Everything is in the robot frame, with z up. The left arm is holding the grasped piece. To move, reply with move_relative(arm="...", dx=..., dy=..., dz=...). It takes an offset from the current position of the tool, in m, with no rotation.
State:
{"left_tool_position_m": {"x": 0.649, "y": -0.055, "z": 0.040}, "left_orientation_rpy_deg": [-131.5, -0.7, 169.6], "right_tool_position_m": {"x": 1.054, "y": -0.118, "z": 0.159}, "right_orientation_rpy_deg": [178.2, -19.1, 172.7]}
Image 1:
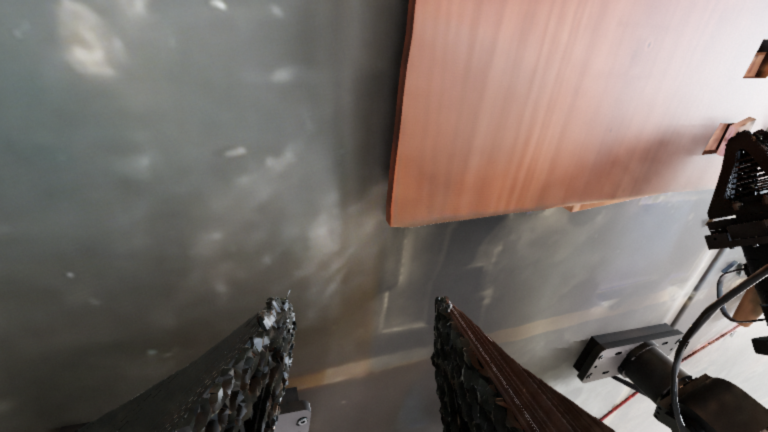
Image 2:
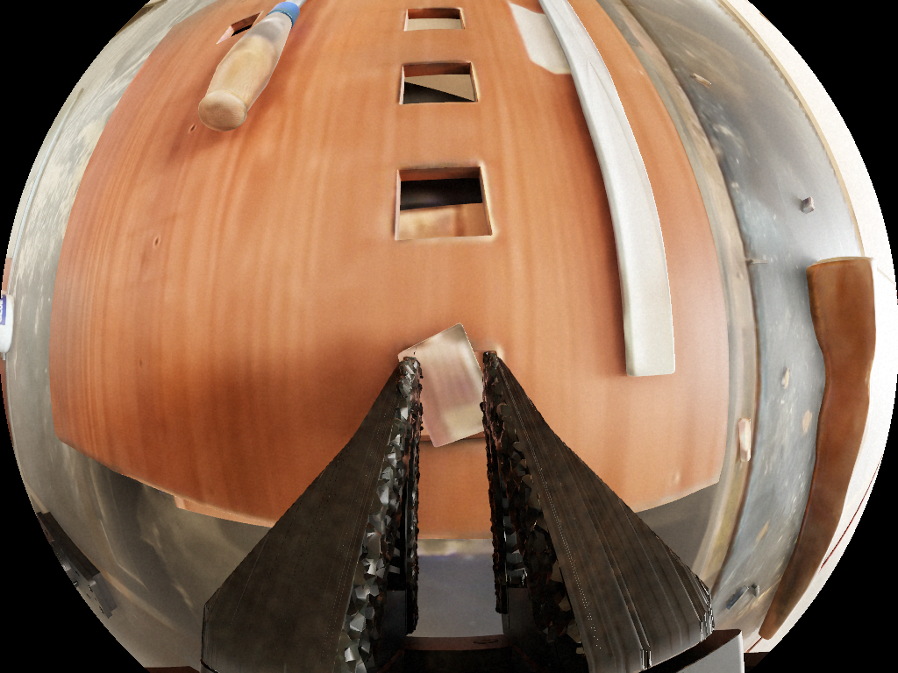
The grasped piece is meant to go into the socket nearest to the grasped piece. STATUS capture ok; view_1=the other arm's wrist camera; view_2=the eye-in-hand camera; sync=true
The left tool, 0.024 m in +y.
move_relative(arm="left", dx=0.000, dy=0.024, dz=0.000)
